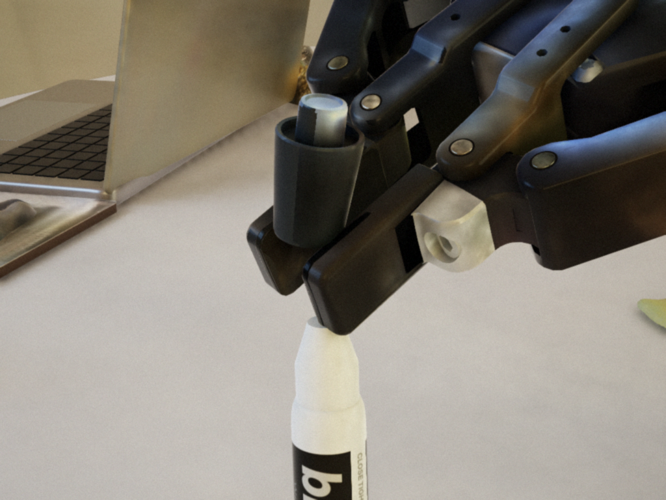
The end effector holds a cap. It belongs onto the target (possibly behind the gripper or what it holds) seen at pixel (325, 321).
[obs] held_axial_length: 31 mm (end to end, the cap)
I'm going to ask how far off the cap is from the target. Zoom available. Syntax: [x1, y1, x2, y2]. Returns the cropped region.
[100, 90, 390, 380]
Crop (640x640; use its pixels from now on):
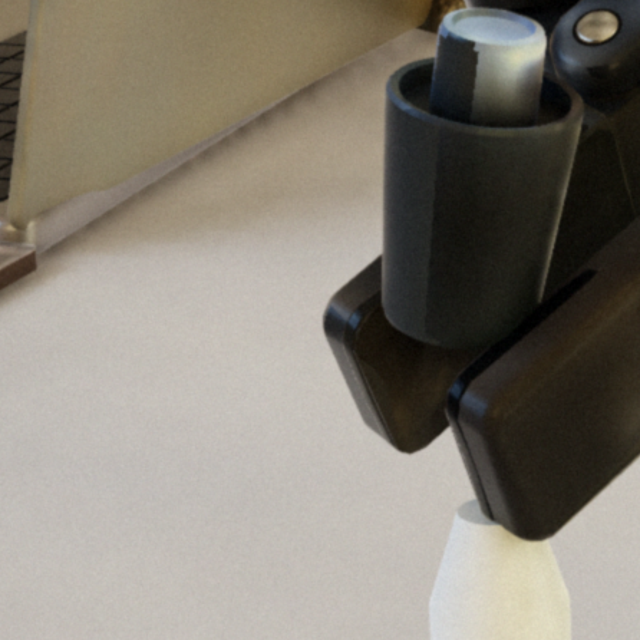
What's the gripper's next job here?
Tilt the cap's upper end 8° left and 9° farther from the camera, pivoting on its leading end. Move the cap 3.1 mm right. Then guide it straight on.
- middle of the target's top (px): (496, 510)
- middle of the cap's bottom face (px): (458, 315)
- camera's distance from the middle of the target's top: 27.7 cm
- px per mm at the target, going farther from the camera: 3.7
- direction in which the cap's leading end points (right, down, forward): [-0.12, 0.88, 0.45]
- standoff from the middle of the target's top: 20.7 mm
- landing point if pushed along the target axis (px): (466, 509)
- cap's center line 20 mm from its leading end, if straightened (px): (450, 117)
